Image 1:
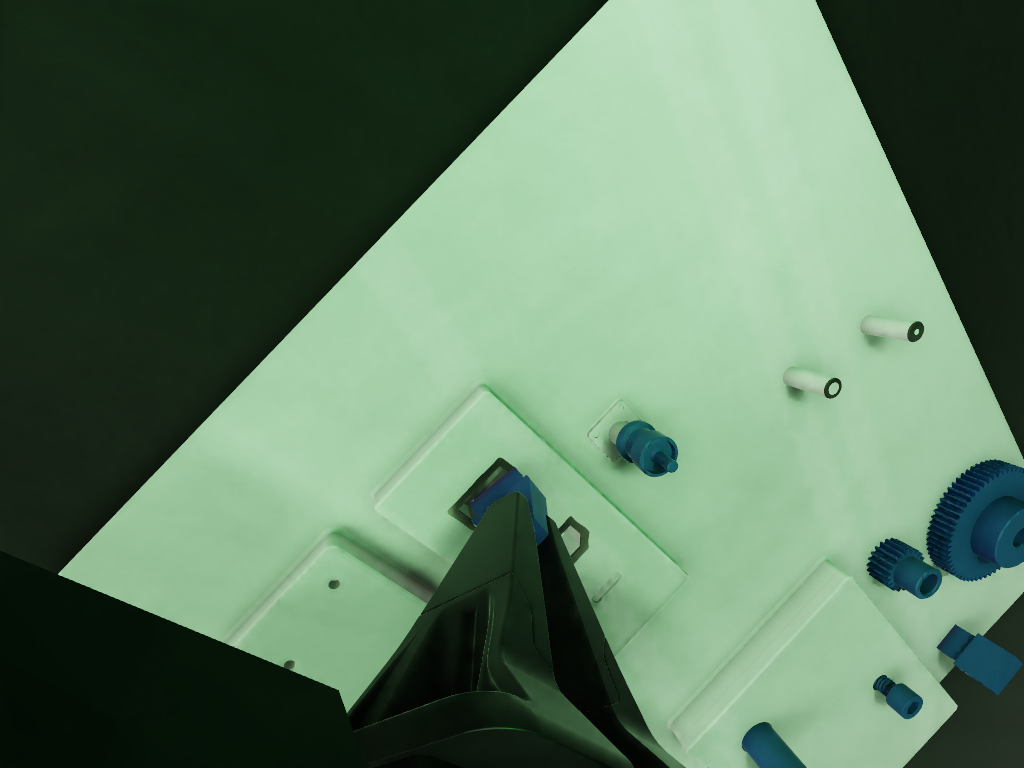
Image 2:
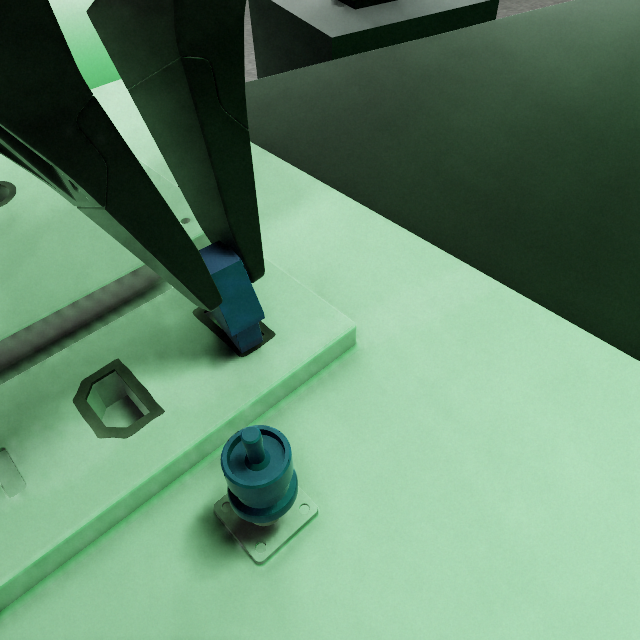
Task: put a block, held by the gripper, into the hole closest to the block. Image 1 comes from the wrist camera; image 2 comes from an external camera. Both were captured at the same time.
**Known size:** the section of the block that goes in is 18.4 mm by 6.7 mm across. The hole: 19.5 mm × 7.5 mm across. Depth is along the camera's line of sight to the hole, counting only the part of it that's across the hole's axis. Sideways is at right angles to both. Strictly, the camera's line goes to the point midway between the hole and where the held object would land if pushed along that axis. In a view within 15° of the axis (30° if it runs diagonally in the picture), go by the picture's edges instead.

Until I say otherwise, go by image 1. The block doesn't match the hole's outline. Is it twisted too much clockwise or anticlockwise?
clockwise
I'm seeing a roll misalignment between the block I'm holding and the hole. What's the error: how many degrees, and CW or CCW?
8° CW
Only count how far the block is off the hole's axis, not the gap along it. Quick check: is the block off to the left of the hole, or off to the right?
It's off to the right.
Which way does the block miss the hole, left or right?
right
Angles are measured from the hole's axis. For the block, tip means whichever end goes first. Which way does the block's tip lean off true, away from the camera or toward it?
Toward
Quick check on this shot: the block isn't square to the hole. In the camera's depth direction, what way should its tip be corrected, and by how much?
Away from the camera, 4°
